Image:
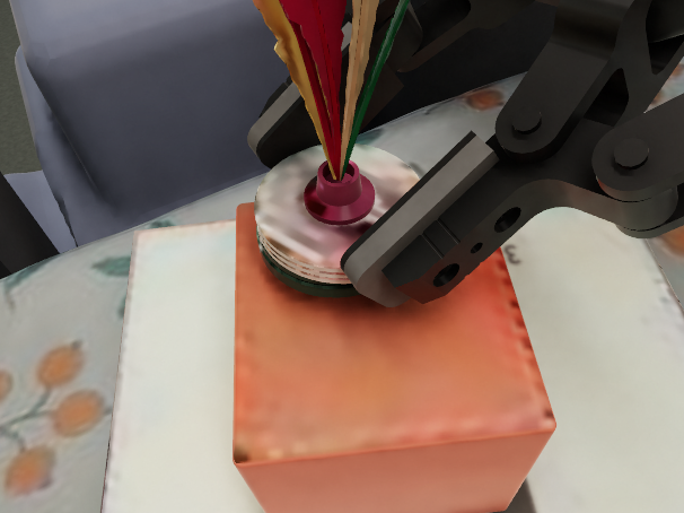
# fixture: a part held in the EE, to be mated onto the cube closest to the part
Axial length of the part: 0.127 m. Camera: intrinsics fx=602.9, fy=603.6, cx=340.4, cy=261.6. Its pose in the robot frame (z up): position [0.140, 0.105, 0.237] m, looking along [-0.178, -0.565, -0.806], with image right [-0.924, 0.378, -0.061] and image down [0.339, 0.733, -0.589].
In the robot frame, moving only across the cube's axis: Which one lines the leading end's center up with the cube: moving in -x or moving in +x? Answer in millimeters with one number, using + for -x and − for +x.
2.1
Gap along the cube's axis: 6.3 mm

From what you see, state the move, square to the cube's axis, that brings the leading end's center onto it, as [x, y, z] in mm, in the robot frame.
[-2.1, 17.2, 0.0]
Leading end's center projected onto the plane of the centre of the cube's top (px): (338, 249)
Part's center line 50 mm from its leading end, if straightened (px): (319, 61)
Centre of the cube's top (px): (373, 298)
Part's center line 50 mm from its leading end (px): (328, 56)
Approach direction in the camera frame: [0.06, 0.59, 0.81]

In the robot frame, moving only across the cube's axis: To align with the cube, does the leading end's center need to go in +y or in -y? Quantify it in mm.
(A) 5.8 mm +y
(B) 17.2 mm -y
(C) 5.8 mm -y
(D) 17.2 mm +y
D
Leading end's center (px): (337, 234)

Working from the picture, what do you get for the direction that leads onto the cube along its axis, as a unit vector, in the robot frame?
[0.00, 0.00, -1.00]

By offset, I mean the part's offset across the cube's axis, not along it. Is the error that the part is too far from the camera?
Yes

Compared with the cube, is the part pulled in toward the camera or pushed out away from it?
Pushed out
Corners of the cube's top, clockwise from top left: (235, 201), (479, 174), (560, 428), (230, 465)

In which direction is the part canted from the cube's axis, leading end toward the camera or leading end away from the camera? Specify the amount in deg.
Toward, 1 deg
